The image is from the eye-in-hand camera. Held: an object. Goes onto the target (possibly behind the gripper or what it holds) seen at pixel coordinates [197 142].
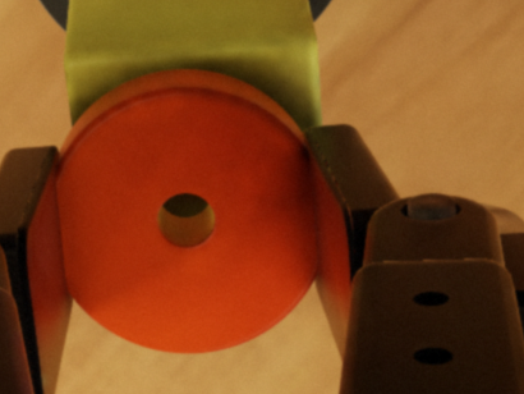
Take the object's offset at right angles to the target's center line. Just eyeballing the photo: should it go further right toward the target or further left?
It should go further right.
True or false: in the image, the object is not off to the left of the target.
False
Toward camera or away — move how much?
6.5 mm toward the camera.
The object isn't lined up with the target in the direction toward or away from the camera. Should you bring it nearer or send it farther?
Nearer
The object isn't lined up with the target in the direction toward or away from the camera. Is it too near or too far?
Too far
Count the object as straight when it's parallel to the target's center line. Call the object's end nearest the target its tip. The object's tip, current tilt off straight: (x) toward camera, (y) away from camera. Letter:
y
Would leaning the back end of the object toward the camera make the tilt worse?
Yes
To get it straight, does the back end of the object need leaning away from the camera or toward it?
Away from the camera
